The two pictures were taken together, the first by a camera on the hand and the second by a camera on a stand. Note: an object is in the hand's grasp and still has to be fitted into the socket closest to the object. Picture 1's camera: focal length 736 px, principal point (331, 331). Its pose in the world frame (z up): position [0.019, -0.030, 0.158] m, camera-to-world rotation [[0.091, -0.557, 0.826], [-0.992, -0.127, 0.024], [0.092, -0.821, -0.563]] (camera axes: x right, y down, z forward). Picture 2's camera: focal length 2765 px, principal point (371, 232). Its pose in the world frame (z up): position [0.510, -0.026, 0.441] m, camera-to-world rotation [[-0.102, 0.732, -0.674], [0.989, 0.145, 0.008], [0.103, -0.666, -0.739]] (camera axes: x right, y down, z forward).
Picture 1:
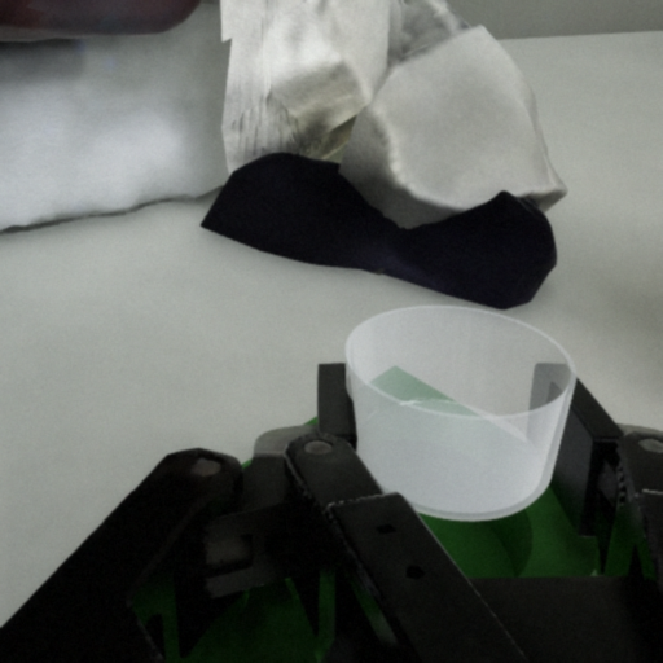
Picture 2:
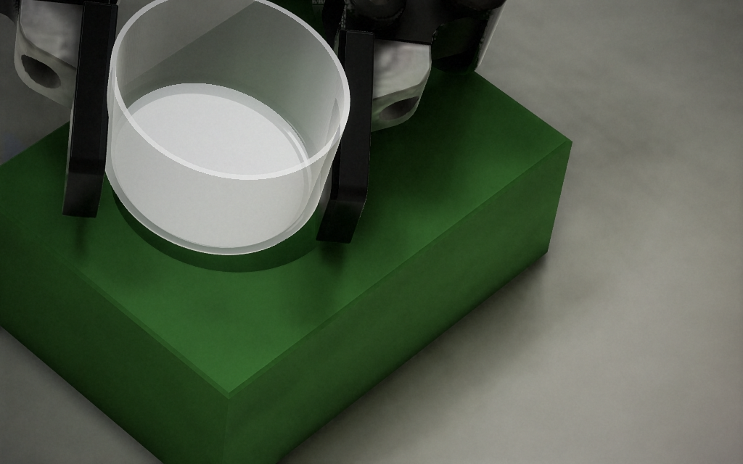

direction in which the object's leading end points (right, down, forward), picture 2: [-0.18, 0.59, 0.79]
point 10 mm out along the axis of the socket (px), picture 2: (228, 151)
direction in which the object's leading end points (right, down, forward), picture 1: [-0.01, 0.87, 0.49]
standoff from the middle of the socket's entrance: 11 mm
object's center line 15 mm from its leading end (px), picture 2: (221, 122)
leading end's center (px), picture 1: (446, 457)
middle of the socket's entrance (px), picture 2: (225, 185)
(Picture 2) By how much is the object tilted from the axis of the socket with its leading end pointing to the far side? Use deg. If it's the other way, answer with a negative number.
5
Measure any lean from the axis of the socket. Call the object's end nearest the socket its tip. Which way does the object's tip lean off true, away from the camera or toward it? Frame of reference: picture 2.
Away
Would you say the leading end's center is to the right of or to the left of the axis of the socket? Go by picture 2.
left
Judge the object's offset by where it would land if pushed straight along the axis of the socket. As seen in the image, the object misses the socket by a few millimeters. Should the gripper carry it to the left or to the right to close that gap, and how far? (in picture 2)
To the right, 3 mm
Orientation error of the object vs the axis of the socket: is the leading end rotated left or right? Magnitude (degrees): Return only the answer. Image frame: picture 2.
5° left
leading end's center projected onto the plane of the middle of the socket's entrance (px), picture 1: (438, 491)
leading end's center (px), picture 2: (210, 170)
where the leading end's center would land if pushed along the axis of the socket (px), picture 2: (207, 206)
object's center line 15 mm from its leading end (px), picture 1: (452, 402)
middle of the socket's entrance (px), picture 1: (426, 511)
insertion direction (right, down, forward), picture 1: [-0.09, 0.82, 0.56]
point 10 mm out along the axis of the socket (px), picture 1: (434, 479)
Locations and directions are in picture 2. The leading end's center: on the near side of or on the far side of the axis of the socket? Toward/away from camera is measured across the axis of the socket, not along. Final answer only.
near side
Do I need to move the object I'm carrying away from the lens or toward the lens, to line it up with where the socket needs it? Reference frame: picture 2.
I need to move it away from the lens.
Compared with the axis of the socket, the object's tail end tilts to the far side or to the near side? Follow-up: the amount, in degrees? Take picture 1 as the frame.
4° to the far side
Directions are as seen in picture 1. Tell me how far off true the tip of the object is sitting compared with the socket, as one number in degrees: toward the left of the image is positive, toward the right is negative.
-6°
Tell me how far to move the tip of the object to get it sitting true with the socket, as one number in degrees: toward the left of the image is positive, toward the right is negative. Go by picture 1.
6°
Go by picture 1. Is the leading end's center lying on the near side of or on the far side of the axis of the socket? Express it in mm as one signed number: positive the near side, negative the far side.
-7
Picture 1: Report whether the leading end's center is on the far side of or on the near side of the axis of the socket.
far side
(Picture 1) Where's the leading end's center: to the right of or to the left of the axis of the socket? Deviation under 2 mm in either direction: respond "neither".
neither
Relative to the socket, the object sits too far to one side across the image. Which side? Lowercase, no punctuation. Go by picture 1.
right
